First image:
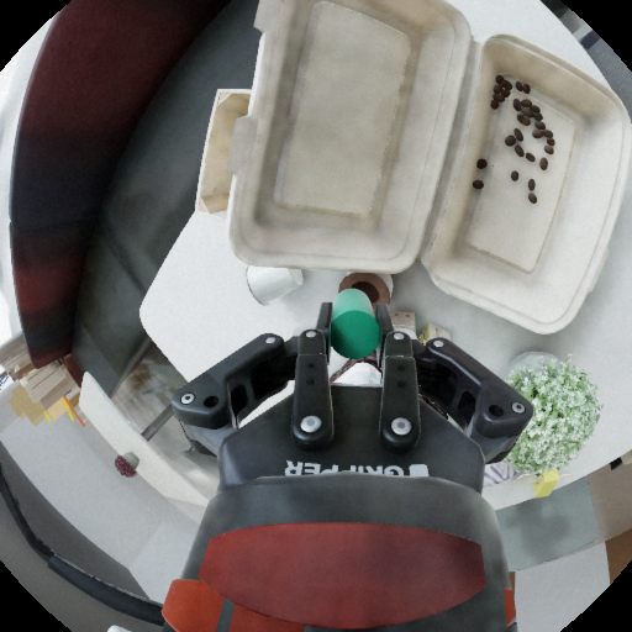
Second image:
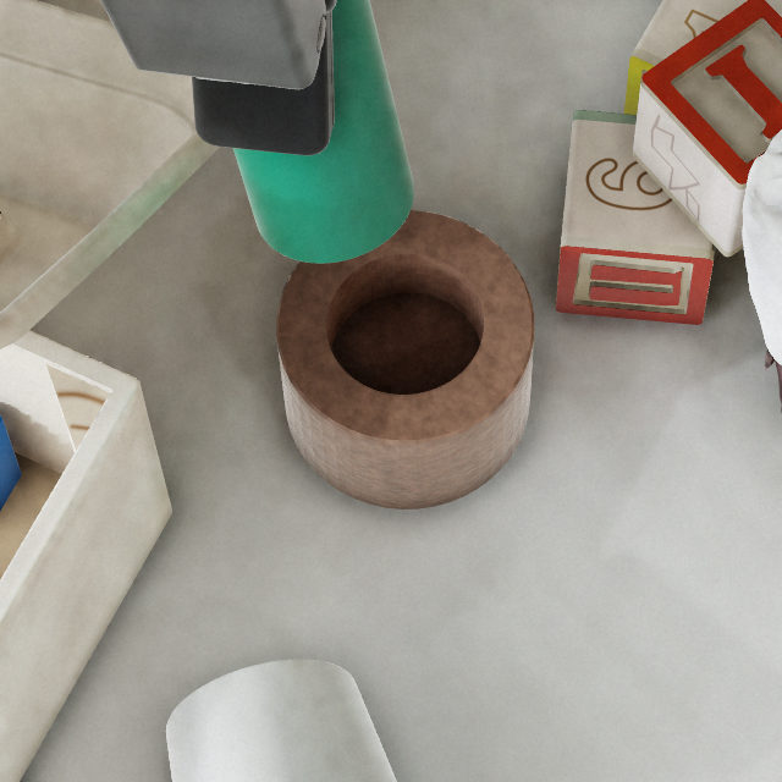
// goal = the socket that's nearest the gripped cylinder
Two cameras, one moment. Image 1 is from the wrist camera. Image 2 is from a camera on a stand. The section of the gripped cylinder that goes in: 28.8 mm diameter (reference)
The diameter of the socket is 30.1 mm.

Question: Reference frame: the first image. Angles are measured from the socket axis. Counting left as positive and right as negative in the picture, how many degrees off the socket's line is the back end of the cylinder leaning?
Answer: -8°
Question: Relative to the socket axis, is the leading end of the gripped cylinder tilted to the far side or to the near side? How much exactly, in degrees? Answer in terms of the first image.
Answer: Far side, 15°
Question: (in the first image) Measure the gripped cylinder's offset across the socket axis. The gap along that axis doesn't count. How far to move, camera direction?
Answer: 10.6 mm away from the camera.
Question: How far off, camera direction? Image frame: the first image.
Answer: 10.6 mm too close to the camera.
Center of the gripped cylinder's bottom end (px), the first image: [352, 307]
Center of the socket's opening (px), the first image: [363, 296]
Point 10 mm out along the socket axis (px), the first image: [361, 300]
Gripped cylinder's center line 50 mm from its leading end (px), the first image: [353, 328]
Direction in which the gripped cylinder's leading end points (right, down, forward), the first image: [0.11, -0.28, 0.96]
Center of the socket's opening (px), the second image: [405, 323]
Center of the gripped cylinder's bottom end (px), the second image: [335, 202]
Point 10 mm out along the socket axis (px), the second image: [404, 301]
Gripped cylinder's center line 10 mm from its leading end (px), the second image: [324, 165]
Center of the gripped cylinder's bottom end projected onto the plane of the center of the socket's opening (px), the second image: [343, 319]
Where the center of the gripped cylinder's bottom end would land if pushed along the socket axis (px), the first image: [363, 284]
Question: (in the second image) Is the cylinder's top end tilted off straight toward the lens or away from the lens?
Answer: Away from the lens, 15 degrees.
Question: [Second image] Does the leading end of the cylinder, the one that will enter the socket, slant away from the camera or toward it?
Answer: toward
